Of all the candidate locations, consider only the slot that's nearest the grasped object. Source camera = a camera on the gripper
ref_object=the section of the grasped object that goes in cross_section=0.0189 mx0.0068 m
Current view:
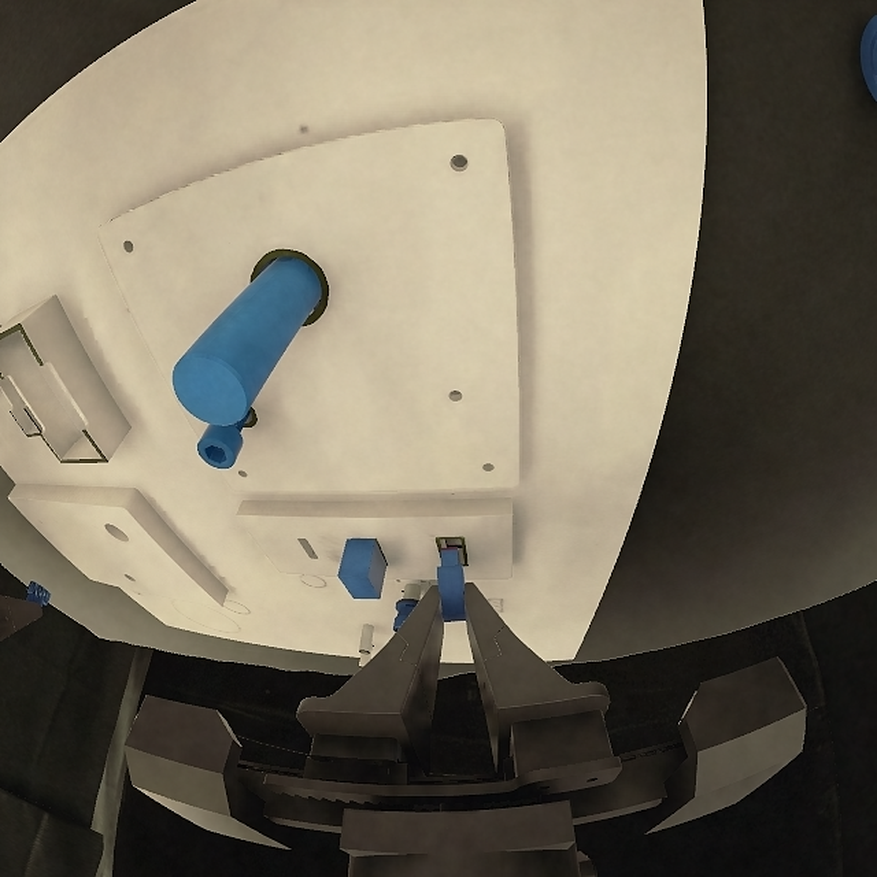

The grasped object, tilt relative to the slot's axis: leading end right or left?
Left
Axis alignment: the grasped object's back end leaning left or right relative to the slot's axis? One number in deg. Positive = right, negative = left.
5.8
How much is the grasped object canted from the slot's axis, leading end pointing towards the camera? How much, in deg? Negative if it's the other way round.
4.6
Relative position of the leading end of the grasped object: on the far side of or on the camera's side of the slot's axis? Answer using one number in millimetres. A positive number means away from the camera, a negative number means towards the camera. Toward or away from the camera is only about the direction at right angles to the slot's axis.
0
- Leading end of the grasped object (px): (451, 557)
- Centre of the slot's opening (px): (452, 552)
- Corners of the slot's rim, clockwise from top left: (439, 539), (460, 539), (464, 564), (445, 565)
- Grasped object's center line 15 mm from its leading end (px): (453, 590)
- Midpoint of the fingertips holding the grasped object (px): (455, 589)
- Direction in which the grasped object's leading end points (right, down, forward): [-0.03, -0.75, 0.67]
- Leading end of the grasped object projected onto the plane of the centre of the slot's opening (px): (451, 552)
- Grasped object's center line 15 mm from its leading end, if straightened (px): (449, 589)
